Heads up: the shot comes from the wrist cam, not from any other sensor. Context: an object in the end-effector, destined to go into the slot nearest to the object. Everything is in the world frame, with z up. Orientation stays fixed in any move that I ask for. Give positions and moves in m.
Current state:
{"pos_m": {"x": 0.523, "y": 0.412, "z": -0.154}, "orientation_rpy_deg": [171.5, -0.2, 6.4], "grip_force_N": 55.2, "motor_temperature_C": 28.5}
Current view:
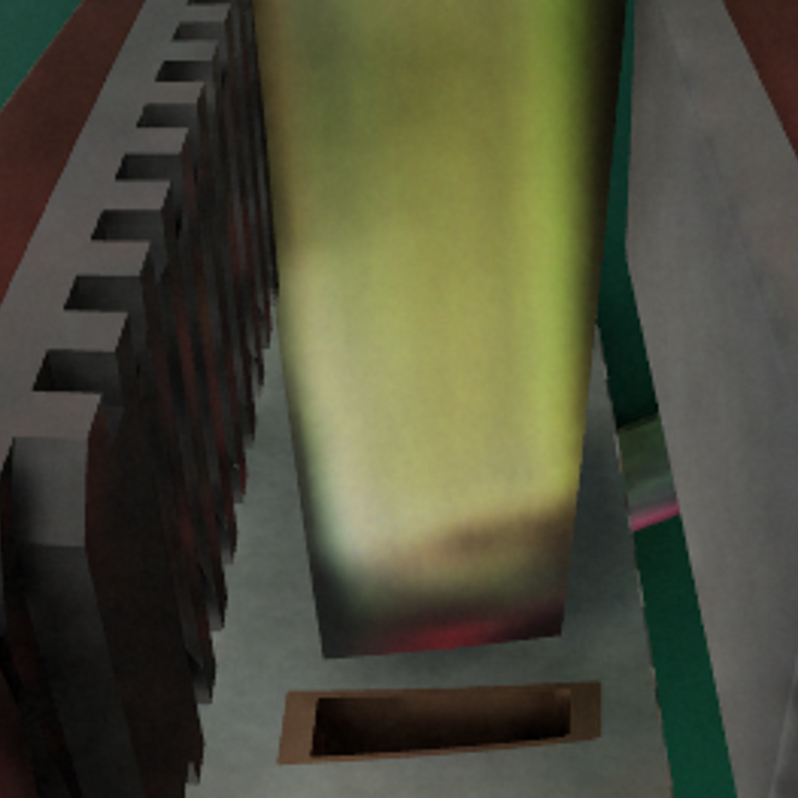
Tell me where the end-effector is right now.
{"x": 0.523, "y": 0.412, "z": -0.154}
